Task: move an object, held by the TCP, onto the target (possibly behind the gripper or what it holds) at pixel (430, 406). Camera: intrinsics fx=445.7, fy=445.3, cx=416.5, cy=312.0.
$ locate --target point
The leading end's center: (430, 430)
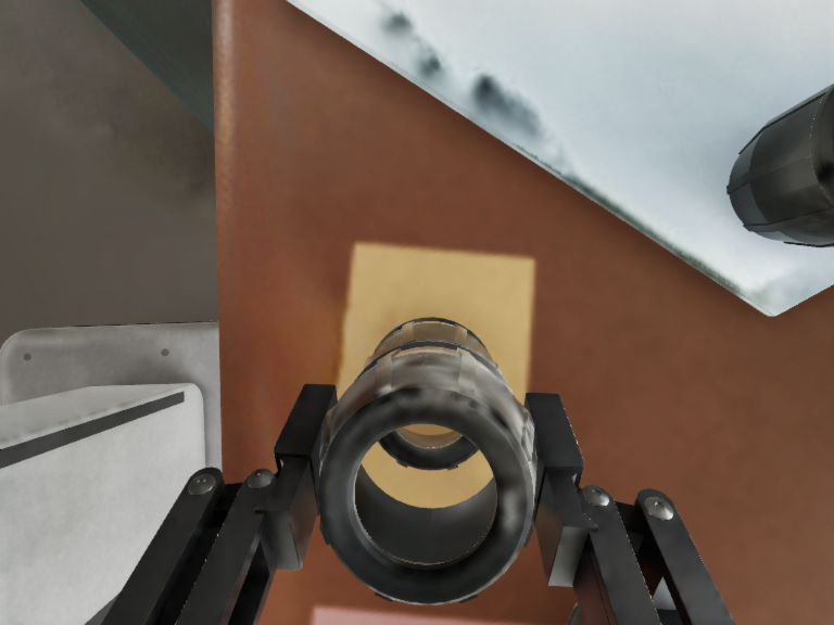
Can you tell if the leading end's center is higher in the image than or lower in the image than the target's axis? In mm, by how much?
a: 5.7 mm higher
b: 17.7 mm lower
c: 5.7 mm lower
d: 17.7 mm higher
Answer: c
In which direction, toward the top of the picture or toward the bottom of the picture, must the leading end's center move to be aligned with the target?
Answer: up
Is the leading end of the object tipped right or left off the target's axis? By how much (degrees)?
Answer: right, 1°
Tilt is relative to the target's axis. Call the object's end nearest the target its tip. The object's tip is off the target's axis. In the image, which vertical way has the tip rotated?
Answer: Down
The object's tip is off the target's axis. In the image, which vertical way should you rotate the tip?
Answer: Up
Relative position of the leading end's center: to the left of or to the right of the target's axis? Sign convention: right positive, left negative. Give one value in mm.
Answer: -0.2
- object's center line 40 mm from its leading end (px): (425, 485)
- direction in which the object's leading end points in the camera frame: [0.05, 0.03, 1.00]
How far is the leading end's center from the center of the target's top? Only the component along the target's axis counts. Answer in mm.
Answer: Hard to tell from nearly end-on: about 0 to 5 mm. A side view would help.
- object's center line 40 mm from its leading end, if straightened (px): (429, 492)
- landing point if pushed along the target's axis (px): (430, 428)
